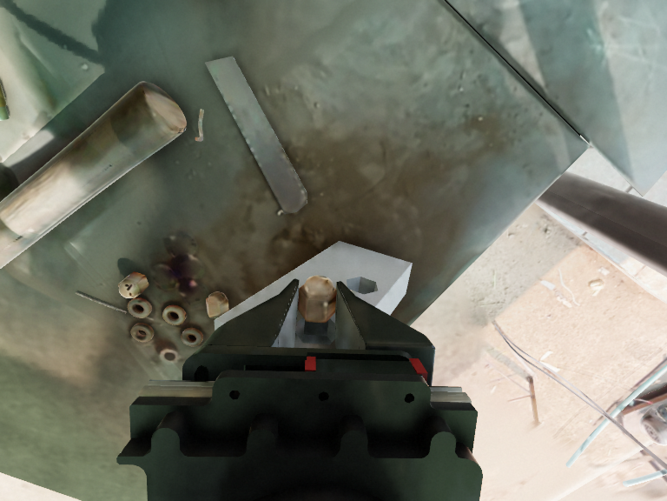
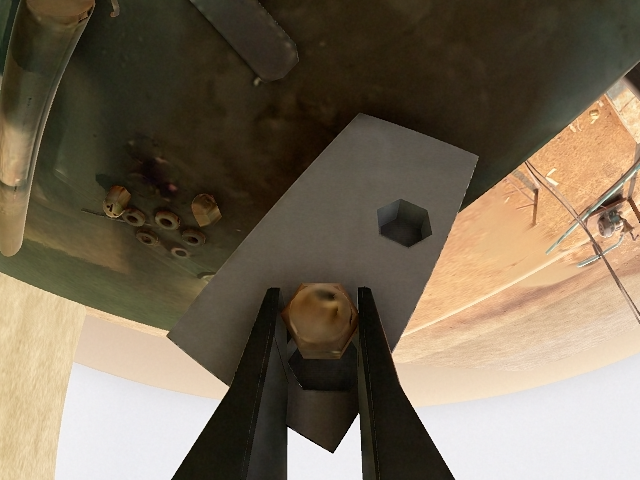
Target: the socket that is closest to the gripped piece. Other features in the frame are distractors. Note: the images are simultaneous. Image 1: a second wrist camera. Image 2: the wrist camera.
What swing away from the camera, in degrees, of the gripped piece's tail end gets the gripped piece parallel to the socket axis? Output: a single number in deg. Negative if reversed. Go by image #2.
5
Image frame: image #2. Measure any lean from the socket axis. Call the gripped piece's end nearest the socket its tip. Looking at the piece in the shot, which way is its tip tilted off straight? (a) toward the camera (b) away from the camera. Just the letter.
b
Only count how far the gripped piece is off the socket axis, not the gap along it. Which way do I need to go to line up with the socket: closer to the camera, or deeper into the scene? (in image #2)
Closer to the camera.
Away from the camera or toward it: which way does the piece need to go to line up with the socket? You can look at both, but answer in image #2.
toward
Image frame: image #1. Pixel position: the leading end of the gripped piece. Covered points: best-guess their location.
[316, 312]
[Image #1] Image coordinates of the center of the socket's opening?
[316, 329]
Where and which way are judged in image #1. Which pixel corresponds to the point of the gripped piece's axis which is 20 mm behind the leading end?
[319, 280]
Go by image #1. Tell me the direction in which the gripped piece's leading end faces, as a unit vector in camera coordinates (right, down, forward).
[-0.10, 0.86, 0.49]
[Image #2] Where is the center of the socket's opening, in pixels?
[325, 354]
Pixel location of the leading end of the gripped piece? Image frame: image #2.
[322, 330]
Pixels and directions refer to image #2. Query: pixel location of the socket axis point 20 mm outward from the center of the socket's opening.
[323, 332]
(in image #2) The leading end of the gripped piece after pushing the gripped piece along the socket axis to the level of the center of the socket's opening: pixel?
[323, 337]
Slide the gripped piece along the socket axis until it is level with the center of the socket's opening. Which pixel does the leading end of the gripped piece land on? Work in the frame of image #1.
[315, 322]
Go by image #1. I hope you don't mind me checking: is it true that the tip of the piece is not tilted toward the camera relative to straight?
Yes
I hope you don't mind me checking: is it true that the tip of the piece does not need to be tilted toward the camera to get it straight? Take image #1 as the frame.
No
